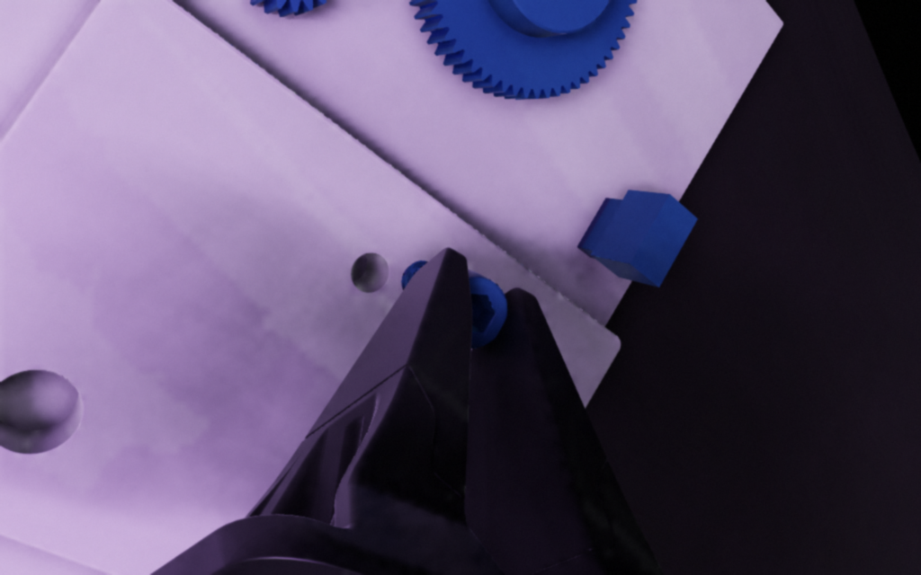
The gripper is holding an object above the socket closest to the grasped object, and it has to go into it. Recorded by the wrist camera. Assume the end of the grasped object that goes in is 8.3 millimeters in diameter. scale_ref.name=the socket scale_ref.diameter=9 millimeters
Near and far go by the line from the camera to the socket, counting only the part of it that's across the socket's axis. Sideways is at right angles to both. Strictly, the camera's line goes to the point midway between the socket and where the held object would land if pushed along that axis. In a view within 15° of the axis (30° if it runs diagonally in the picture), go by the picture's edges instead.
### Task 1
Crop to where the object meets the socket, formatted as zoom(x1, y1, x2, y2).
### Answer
zoom(280, 170, 440, 330)
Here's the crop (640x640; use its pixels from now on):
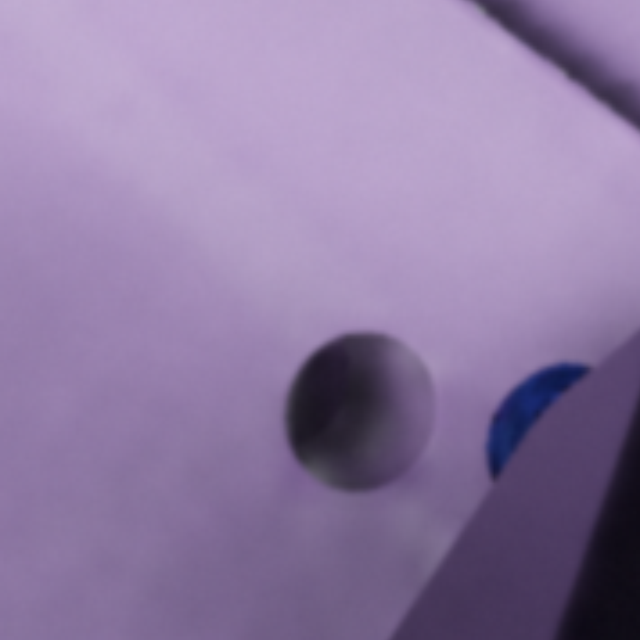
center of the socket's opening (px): x=363, y=412
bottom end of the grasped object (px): x=560, y=440
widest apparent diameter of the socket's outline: 158 px
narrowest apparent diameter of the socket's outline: 146 px
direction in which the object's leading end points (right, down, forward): [-0.38, -0.20, 0.90]
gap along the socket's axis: 22.3 mm
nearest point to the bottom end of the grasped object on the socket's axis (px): x=522, y=482
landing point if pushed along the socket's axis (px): x=397, y=375
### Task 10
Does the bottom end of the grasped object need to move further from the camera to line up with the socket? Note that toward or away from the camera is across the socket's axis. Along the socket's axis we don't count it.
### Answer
no
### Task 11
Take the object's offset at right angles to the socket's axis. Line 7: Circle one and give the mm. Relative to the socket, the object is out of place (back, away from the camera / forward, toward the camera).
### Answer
Back, away from the camera, 1.1 mm
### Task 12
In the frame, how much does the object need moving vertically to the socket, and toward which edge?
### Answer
2.7 mm, toward the bottom edge
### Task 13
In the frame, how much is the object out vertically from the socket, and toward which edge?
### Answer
2.7 mm, toward the top edge
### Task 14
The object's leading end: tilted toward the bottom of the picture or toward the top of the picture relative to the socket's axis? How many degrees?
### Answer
3° up
